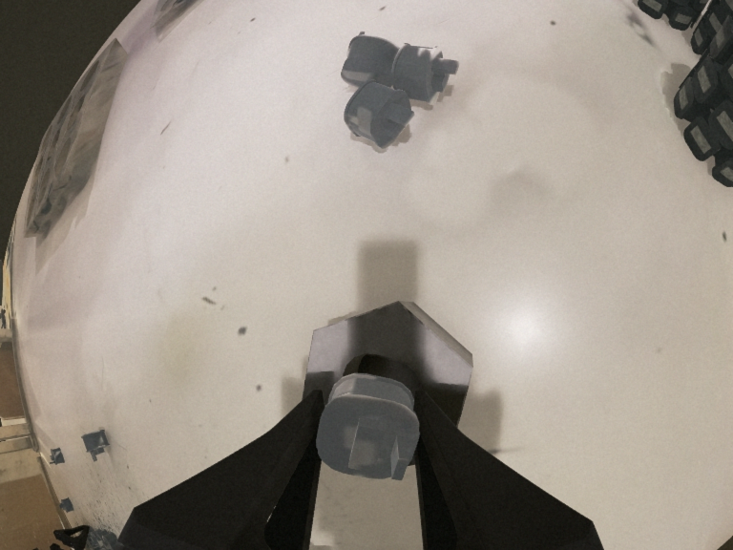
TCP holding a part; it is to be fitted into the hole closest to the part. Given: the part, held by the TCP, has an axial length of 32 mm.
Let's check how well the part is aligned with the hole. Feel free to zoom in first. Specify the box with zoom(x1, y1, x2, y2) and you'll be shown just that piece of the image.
zoom(270, 310, 470, 510)
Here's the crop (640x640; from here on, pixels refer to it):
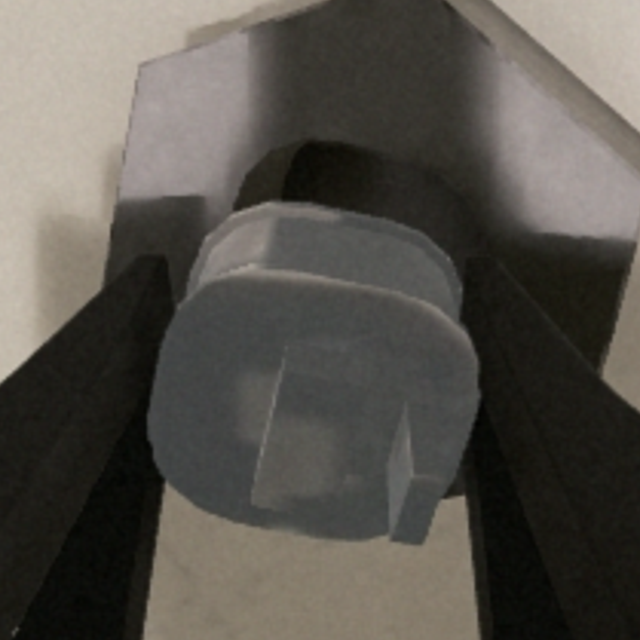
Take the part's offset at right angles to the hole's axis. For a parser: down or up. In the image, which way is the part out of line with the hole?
down
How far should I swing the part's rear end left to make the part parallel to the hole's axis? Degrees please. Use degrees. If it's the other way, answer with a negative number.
16
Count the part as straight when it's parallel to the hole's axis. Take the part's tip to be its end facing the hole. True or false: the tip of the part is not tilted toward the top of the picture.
False
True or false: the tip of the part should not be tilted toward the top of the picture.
True
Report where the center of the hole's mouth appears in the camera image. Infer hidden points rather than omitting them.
[347, 273]
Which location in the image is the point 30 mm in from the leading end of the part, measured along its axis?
[306, 477]
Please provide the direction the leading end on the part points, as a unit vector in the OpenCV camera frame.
[0.05, -0.03, 1.00]
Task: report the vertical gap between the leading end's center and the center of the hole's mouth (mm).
11.7 mm
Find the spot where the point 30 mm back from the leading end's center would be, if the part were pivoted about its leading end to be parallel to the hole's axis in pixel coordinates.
[213, 430]
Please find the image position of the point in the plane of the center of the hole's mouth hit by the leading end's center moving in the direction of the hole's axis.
[347, 301]
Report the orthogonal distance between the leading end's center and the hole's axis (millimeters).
3.8 mm
